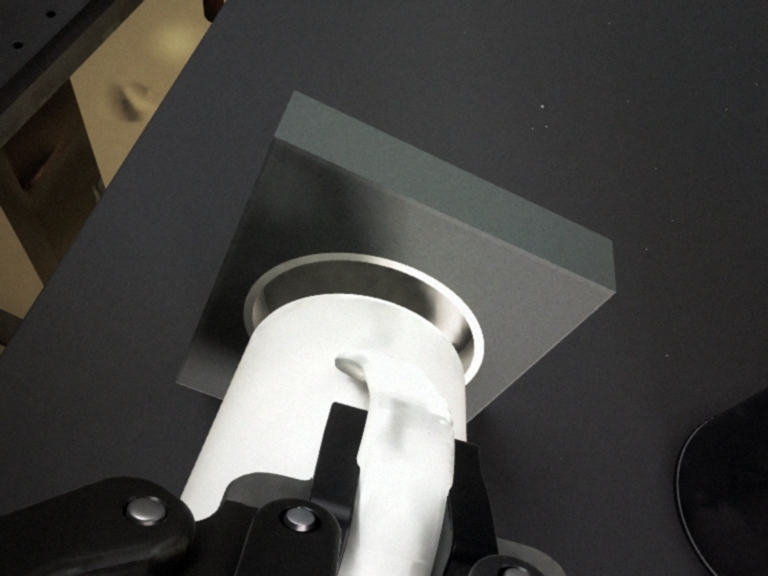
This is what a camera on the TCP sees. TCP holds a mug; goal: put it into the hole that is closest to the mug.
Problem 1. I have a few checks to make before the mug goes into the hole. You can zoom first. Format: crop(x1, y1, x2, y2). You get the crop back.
crop(170, 180, 540, 550)
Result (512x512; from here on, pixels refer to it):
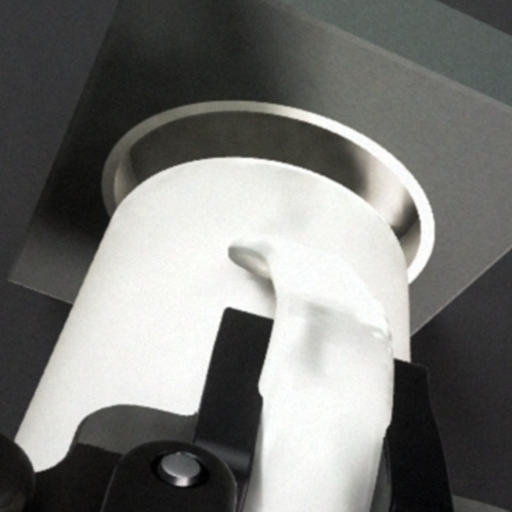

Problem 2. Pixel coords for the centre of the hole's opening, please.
(265, 221)

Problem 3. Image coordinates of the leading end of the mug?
(257, 260)

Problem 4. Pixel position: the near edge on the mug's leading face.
(281, 158)

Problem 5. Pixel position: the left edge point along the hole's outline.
(114, 186)

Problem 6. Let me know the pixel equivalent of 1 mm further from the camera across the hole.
2.6

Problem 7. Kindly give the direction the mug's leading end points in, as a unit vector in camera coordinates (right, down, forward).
[0.13, -0.68, 0.72]

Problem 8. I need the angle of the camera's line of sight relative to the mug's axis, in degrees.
50.9°

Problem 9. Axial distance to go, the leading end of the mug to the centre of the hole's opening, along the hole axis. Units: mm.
9 mm

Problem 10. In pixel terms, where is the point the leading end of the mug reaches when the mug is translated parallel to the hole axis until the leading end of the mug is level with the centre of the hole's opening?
(264, 229)

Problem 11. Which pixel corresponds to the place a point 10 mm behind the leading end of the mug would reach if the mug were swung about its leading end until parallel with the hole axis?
(249, 296)

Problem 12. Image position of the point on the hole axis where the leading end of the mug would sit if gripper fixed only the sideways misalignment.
(258, 252)

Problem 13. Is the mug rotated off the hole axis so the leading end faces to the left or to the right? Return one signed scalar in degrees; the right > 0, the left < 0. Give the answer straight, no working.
-1.2

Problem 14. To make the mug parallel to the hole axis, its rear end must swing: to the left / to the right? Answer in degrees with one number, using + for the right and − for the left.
-1.2

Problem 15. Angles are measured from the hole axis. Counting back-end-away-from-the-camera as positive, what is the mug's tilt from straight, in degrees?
-4.4 degrees

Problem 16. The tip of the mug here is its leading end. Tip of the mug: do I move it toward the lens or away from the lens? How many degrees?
Toward the lens, 4.4°

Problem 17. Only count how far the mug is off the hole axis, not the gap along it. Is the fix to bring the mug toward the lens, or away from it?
Toward the lens, 3 mm.
